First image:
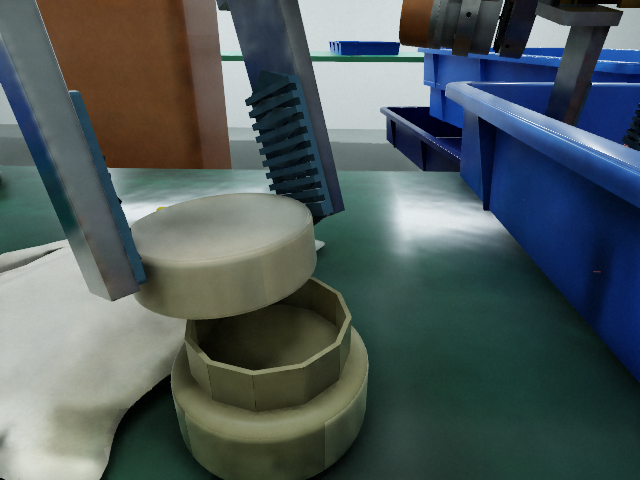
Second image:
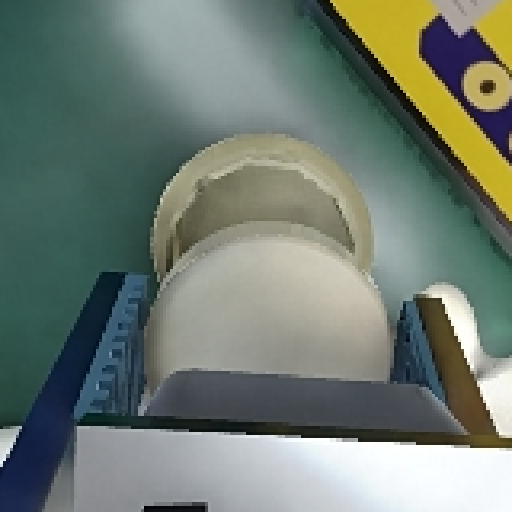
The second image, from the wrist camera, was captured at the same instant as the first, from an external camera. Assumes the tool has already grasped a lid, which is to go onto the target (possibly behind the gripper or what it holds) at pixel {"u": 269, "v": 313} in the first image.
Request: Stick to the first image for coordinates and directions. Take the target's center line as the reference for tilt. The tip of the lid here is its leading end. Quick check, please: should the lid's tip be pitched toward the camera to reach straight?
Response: No

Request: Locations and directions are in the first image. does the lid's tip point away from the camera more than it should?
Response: no

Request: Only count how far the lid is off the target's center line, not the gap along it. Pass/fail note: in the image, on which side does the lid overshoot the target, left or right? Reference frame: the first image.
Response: Left

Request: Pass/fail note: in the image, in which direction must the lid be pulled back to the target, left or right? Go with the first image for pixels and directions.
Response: Right

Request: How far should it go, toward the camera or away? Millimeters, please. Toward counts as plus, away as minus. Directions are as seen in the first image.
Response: +12.2 mm

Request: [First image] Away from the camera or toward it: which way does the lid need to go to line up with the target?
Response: toward

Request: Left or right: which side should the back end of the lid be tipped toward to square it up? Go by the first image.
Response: Right

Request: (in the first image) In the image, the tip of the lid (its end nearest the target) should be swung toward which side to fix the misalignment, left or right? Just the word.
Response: left
